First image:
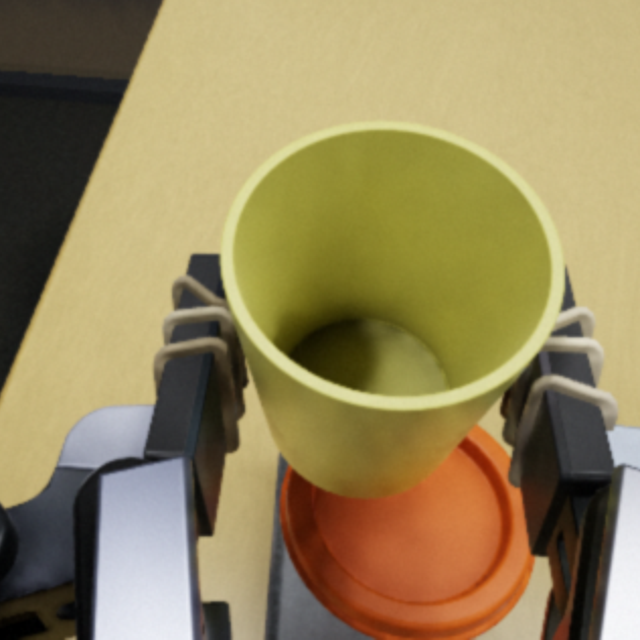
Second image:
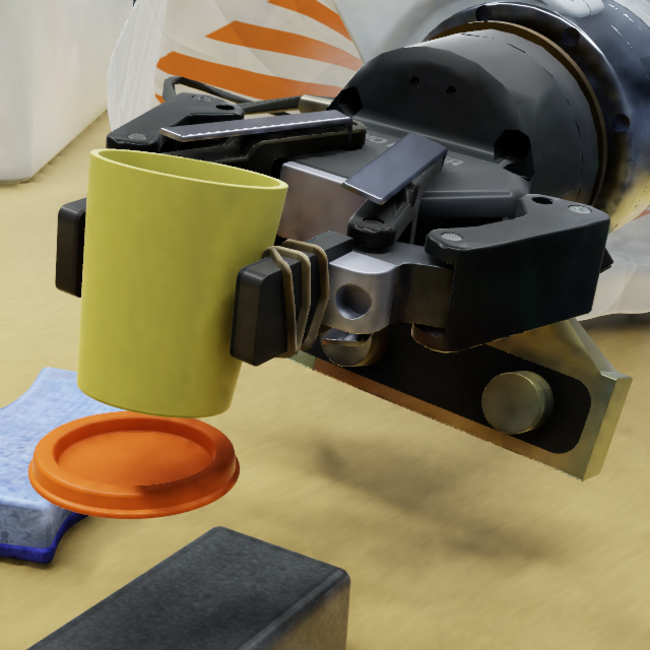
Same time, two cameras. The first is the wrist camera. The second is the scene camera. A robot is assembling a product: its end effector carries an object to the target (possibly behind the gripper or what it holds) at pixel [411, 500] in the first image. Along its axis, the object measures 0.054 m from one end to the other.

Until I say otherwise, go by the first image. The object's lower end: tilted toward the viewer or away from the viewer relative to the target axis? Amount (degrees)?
Away, 11 deg
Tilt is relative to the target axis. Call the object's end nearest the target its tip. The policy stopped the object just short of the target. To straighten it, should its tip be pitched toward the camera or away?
Its tip should be pitched toward the camera.
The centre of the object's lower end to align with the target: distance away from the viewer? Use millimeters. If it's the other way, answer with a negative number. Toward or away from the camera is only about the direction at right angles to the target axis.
-5.1
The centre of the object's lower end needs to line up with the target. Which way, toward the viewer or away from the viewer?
Toward
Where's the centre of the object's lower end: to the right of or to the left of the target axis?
Left
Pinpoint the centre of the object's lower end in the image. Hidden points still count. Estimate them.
(360, 403)
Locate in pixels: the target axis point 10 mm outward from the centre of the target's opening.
(418, 475)
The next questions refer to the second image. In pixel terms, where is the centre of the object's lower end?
(153, 395)
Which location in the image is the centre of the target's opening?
(134, 449)
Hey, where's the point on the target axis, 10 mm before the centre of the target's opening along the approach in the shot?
(134, 412)
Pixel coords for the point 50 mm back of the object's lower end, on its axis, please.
(187, 184)
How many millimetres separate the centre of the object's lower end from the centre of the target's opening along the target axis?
20.5 mm
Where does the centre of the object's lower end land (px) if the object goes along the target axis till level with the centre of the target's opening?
(153, 474)
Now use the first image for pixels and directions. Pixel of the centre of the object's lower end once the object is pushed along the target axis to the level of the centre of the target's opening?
(350, 458)
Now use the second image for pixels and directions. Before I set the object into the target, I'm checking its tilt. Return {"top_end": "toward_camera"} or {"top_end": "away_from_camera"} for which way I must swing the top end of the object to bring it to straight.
{"top_end": "toward_camera"}
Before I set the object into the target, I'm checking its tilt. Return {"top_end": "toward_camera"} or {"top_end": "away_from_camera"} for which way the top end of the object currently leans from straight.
{"top_end": "away_from_camera"}
